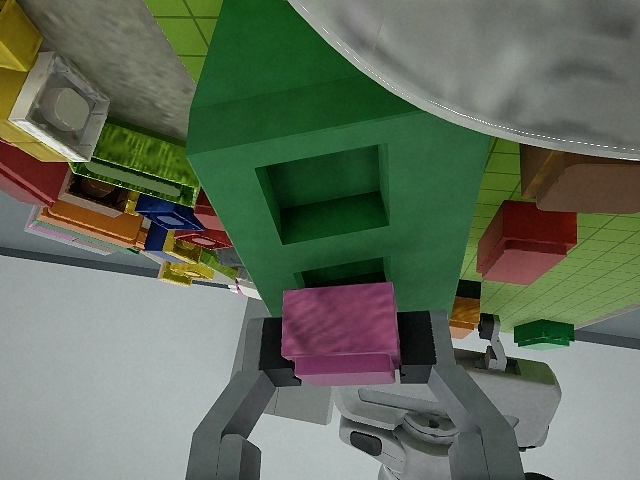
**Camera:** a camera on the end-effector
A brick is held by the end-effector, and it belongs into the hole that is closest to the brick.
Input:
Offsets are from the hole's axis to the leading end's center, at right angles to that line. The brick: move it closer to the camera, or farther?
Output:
Farther
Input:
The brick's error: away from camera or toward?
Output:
Toward the camera.
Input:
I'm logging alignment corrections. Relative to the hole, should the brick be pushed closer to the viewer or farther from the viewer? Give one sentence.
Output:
It should be pushed farther from the viewer.
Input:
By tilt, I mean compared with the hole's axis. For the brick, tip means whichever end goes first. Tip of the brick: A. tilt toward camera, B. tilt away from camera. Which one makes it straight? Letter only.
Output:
B
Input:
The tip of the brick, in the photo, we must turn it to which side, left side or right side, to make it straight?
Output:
left
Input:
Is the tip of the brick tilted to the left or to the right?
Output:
The tip is tilted to the right.
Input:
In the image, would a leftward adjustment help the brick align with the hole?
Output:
No
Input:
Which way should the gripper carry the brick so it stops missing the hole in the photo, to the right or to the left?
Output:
It should carry it to the right.
